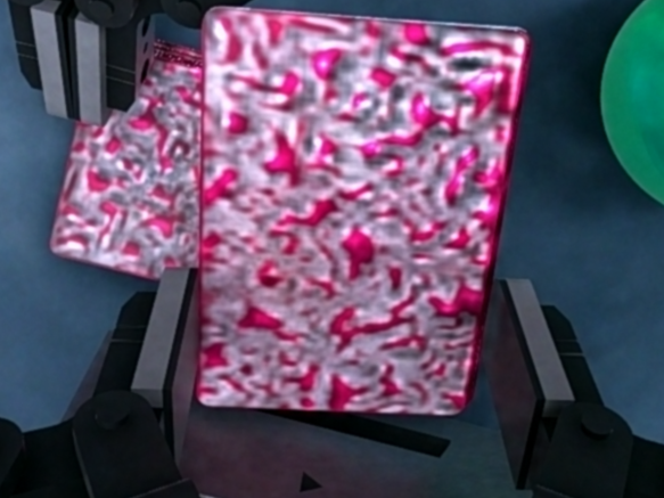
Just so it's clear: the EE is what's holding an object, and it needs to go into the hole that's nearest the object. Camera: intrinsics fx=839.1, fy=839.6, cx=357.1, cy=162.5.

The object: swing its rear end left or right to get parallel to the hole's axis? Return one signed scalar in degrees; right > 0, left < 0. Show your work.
Leading end at (337, 409)
50 mm back along its center line: (355, 208)
If it were straight, that would be at (401, 227)
The difference has a component of 50.2 px left
At about 5.08 px/mm, that's 50.2 / 5.08 = 9.9 mm
Its rear end leans asin(9.9 / 50) = 11° that way, so its leading end points right
Answer: +11

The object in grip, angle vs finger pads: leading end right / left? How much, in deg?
Left, 1°

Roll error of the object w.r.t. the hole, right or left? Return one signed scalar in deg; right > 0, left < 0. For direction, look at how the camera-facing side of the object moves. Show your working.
Across its leading end, its midline runs from (205, 404) to (466, 413)
Matched to the hole, that would run from (207, 394) to (468, 423)
So it's rolled about 6° right
Answer: +6

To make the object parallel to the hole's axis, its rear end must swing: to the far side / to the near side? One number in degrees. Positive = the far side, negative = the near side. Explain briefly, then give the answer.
If it were straight, the object would be seen about 46° from end-on
It's seen about 50° from end-on
Its rear end leans 50 - 46 = 4° to the far side, so its leading end points to the near side
Answer: -4

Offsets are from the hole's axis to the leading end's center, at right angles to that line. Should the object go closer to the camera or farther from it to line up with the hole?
Farther

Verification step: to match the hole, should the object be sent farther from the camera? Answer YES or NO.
YES
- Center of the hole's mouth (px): (319, 416)
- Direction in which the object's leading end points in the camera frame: [-0.08, 0.91, 0.40]
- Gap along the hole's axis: 5.6 mm
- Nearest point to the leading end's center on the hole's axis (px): (325, 398)
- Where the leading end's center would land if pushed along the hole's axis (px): (331, 426)
